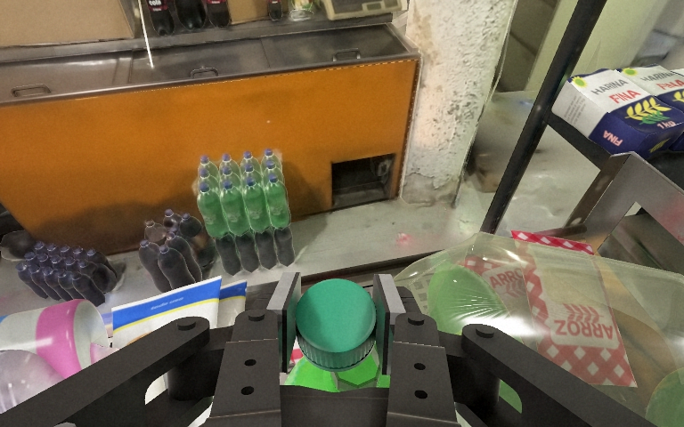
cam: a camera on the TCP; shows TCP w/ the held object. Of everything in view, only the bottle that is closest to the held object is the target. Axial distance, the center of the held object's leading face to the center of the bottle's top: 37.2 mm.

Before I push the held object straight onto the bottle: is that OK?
No. Shift the held object 9.1 mm right and 5.0 mm farther from the camera. Then push it straight on.
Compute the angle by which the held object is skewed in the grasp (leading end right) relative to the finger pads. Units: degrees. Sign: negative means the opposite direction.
+2
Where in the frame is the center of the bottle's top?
(356, 359)
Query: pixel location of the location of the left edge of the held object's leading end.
(297, 330)
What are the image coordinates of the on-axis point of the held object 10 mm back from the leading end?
(336, 320)
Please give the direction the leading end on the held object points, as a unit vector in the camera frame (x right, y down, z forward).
[0.01, 0.68, 0.73]
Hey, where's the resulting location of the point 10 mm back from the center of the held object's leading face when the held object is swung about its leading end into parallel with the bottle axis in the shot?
(336, 319)
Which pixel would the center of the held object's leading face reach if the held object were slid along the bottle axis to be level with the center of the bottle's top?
(337, 369)
